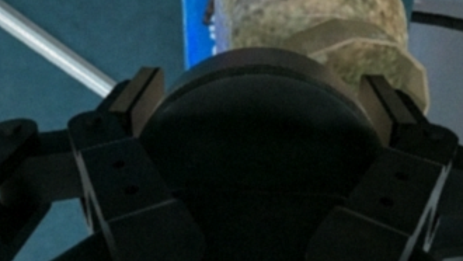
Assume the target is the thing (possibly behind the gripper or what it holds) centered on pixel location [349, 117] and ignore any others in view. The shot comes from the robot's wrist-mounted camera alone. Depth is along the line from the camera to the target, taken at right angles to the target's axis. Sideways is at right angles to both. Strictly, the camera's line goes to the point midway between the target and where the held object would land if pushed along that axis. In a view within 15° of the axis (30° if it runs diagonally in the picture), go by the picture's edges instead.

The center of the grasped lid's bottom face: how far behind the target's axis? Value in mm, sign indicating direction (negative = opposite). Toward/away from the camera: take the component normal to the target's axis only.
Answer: -15.9
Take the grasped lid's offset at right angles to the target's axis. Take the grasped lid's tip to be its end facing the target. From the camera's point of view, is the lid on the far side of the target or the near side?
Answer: The near side
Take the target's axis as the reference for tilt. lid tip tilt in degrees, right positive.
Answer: 7
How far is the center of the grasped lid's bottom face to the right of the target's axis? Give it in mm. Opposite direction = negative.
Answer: -30.5
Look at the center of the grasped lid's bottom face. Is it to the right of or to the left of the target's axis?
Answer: left
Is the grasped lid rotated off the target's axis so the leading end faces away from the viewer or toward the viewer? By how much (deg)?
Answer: 15° away
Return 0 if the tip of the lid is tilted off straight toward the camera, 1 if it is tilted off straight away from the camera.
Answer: 1
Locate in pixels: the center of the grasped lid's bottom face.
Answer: [258, 152]
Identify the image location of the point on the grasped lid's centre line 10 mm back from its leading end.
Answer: [258, 170]
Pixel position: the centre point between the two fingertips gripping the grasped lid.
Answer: [260, 94]
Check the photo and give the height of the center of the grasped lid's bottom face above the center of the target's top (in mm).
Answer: 13.7
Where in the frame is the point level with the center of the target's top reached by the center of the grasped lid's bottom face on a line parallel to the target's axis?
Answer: [249, 126]
